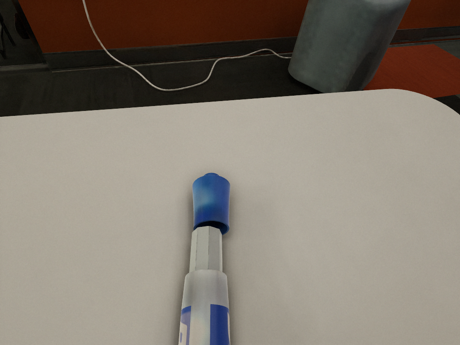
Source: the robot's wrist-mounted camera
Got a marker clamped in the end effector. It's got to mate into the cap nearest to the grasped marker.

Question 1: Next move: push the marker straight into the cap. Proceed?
No. Swing the marker's rear end 2° further from the camera, pivoting on its leading end. Shift the marker 1.9 mm to the right. Then guide it straight in.
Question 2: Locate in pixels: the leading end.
(207, 233)
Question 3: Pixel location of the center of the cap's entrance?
(211, 229)
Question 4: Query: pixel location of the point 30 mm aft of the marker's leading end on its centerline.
(205, 309)
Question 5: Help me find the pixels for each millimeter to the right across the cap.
2.3
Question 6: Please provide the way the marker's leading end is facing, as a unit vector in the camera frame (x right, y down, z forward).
[-0.04, -0.74, 0.67]
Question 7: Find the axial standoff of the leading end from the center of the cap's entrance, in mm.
2.3 mm
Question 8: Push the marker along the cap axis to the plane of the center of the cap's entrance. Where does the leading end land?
(207, 228)
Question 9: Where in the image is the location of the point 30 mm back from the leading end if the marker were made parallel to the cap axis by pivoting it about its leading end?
(206, 309)
